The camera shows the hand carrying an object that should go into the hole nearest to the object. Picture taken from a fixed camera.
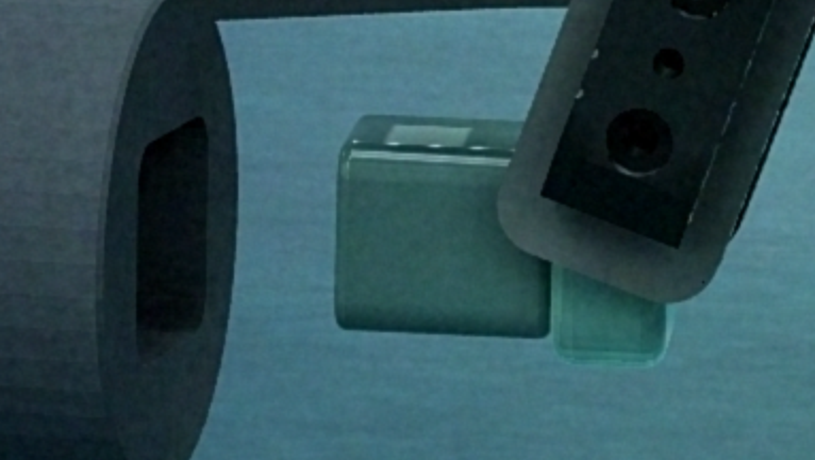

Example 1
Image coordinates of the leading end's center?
[346, 220]

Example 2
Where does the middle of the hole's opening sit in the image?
[172, 239]

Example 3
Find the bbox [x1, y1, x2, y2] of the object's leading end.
[331, 107, 360, 336]

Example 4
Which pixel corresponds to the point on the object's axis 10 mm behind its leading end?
[448, 225]

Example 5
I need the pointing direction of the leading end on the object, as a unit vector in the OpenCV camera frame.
[-1.00, -0.05, 0.01]

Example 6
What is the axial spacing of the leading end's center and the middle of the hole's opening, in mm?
17 mm

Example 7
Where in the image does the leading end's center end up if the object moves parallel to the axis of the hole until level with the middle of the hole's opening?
[178, 210]

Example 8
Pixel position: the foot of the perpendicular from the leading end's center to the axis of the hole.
[340, 249]

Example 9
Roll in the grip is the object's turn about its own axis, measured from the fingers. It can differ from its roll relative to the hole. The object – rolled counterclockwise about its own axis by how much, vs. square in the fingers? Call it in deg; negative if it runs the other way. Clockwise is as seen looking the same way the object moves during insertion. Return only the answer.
2

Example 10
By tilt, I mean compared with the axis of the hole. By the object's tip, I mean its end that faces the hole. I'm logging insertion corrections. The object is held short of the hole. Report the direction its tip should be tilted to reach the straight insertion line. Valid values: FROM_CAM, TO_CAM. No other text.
FROM_CAM

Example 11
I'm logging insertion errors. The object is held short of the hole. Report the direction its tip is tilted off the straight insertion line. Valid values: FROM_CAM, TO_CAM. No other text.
TO_CAM

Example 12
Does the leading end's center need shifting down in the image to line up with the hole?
Yes

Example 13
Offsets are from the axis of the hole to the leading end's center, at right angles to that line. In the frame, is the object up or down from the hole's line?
It's up from the line in the frame.

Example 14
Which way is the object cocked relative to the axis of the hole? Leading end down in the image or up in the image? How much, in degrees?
Down, 1°
